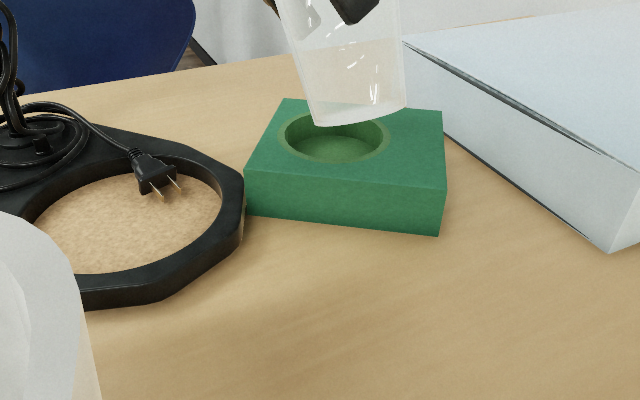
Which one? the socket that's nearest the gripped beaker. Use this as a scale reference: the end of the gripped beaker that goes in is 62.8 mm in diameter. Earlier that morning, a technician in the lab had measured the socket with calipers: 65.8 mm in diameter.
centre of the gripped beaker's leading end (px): (359, 113)
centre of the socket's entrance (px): (333, 133)
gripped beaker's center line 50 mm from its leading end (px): (343, 32)
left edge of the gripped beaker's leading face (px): (313, 123)
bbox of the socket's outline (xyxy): [284, 112, 383, 159]
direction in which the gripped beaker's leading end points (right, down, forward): [0.22, 0.93, 0.31]
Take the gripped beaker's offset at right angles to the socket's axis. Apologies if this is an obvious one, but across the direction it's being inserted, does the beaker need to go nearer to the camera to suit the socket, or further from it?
further
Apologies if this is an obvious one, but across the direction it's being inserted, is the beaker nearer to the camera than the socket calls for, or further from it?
nearer
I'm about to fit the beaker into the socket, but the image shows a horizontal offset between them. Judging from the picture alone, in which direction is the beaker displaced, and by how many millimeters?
Right, 16.3 mm.
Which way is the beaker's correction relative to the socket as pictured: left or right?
Left
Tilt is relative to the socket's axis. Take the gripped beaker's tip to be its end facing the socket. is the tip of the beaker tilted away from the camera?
no
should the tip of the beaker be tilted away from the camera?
yes
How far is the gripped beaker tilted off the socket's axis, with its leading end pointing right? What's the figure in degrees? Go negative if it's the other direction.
14
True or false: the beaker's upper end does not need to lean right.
false
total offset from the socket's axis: 17.0 mm
